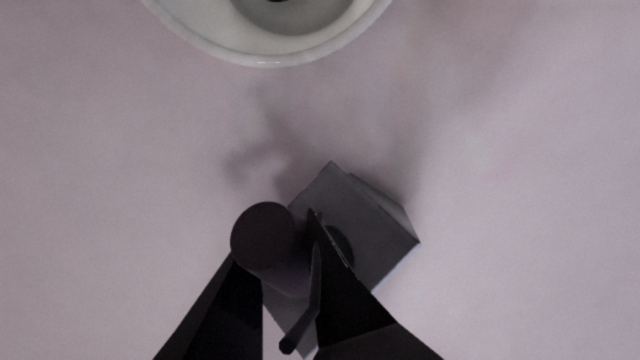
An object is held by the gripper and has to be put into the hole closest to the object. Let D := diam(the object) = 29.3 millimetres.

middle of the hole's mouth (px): (314, 261)
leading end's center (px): (301, 258)
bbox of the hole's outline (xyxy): [278, 221, 354, 304]
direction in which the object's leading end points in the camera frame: [0.29, 0.42, 0.86]
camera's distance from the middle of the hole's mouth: 13.8 cm
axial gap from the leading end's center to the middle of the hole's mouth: 10 mm
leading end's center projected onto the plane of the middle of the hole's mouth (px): (309, 258)
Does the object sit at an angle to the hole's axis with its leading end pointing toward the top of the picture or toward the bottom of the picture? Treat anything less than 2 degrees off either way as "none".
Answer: down
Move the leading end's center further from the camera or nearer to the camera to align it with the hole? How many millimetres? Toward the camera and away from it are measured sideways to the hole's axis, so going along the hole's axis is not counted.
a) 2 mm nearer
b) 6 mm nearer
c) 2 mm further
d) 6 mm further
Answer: a
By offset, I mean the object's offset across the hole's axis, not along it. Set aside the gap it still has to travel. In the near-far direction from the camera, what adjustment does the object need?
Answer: Move it nearer the camera.
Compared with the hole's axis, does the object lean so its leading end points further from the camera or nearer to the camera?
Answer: further
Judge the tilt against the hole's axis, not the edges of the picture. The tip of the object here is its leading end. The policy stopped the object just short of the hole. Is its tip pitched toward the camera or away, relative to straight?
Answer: Its tip is pitched away from the camera.
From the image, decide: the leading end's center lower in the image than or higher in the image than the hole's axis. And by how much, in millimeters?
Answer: 2 mm higher
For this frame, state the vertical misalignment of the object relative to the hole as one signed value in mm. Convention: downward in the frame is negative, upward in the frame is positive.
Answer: +2 mm
